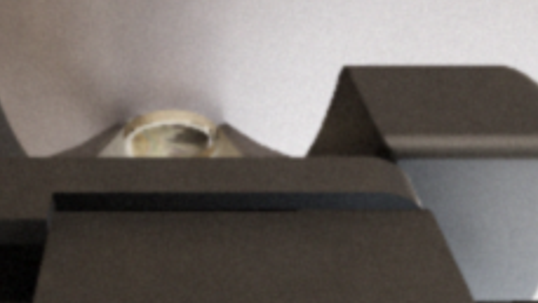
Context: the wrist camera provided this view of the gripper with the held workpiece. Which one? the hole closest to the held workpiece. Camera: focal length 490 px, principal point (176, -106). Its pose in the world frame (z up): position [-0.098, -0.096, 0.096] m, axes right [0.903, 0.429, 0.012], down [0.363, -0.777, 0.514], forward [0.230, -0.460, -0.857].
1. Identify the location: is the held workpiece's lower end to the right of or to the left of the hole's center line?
right

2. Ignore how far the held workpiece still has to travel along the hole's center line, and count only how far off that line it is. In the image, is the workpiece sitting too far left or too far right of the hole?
Right

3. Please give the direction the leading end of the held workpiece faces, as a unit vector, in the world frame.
[-0.01, 0.05, -1.00]

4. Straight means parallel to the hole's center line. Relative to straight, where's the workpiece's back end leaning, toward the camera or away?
It's leaning away from the camera.

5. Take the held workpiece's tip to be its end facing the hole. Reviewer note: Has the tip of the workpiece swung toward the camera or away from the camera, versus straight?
The tip has swung 3° toward the camera.

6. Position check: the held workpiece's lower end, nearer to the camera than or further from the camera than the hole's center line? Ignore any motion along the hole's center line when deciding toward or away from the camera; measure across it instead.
nearer

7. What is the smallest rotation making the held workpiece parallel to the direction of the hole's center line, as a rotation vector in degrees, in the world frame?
[-3, -1, 0]

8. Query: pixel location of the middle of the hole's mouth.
(161, 142)

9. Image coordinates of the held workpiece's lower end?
(171, 137)

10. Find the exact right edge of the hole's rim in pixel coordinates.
(209, 142)

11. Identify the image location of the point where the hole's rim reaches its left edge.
(112, 142)

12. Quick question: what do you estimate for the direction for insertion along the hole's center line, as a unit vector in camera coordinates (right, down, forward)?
[-0.01, -0.51, 0.86]

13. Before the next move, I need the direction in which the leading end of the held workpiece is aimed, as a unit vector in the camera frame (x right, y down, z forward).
[0.00, -0.56, 0.83]

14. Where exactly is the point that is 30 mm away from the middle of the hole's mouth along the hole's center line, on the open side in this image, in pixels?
(159, 250)

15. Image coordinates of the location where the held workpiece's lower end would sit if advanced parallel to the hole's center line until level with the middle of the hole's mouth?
(171, 133)
